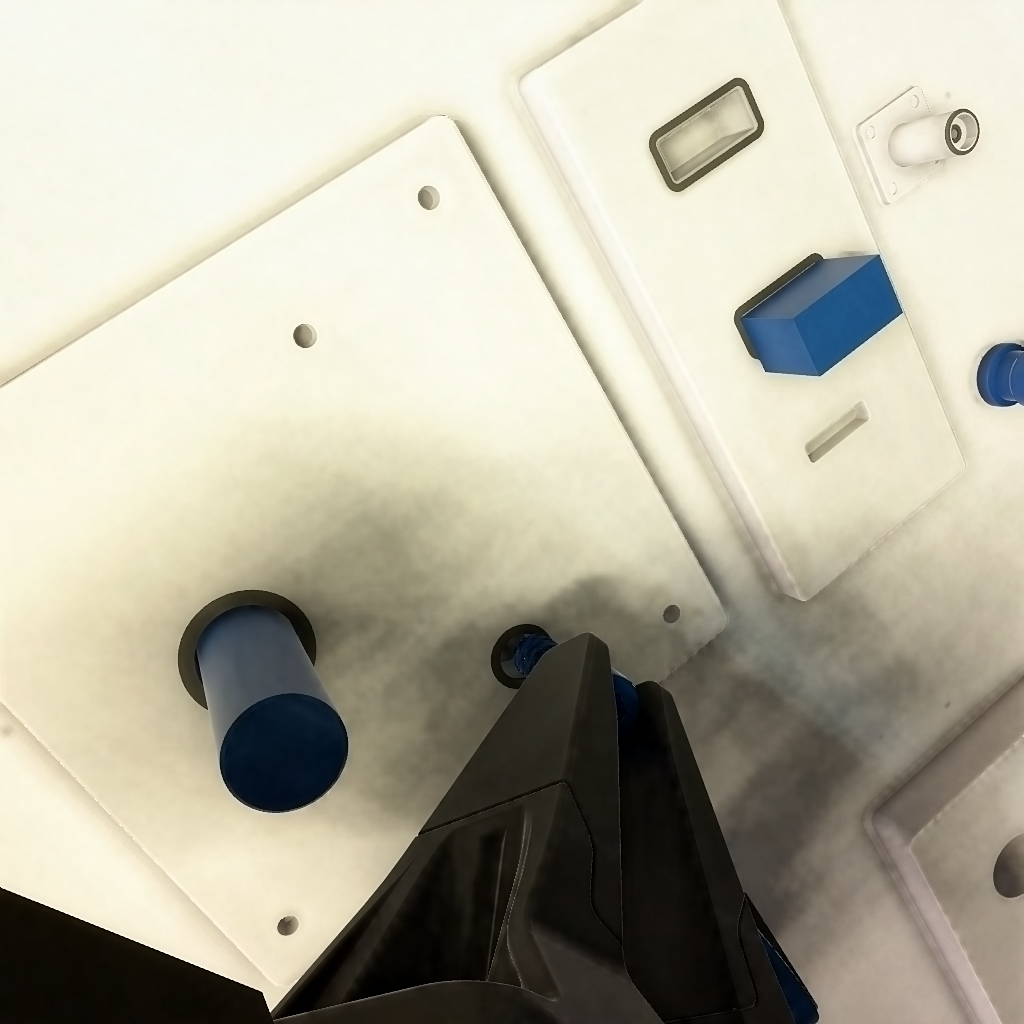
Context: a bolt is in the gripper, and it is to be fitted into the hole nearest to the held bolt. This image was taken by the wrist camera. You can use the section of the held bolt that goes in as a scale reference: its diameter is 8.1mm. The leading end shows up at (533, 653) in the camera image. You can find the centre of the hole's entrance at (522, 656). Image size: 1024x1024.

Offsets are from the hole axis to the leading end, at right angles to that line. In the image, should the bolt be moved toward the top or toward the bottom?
Bottom
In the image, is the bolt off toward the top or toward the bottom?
Top
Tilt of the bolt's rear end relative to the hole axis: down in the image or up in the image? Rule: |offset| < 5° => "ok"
ok
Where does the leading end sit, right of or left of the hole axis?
Right
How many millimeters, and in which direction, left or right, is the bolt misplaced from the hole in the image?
1 mm, right
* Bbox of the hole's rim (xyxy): [500, 634, 544, 679]
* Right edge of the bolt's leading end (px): (553, 650)
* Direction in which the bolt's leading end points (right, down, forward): [-0.38, -0.19, 0.91]
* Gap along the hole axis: 2 mm
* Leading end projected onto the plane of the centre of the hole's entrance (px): (528, 649)
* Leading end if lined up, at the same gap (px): (527, 660)
